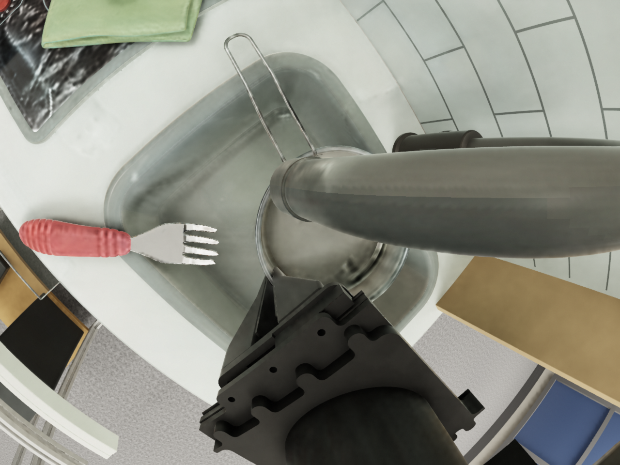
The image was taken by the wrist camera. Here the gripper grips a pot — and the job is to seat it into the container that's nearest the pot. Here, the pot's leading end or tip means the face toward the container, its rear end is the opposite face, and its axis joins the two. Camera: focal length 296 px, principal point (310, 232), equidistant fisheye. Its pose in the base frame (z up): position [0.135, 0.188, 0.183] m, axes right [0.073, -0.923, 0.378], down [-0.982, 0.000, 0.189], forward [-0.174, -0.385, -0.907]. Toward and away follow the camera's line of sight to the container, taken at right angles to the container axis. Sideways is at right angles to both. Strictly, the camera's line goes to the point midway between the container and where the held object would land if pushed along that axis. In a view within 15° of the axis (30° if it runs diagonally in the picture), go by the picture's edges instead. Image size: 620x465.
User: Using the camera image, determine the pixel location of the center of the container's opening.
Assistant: (311, 253)
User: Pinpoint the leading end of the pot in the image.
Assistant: (327, 227)
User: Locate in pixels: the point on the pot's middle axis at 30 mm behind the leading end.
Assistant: (345, 235)
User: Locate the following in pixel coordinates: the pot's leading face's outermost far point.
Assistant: (377, 255)
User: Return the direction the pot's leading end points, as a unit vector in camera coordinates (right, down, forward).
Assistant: [-0.30, -0.16, 0.94]
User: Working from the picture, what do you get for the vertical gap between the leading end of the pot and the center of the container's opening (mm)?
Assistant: 5 mm
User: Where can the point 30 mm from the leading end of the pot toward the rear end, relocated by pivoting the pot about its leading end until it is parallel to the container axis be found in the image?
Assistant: (349, 236)
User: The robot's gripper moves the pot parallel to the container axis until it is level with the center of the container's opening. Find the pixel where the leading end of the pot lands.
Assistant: (324, 226)
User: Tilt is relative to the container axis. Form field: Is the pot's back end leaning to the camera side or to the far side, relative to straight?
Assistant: The back end leans 5° to the camera side.
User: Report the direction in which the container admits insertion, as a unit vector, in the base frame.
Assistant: [0.00, 0.00, -1.00]
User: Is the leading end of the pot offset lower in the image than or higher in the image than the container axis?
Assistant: Higher
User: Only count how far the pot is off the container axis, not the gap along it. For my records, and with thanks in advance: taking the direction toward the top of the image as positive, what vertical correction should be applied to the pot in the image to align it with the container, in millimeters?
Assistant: -20 mm
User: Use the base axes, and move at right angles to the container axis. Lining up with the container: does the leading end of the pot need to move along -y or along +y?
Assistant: +y
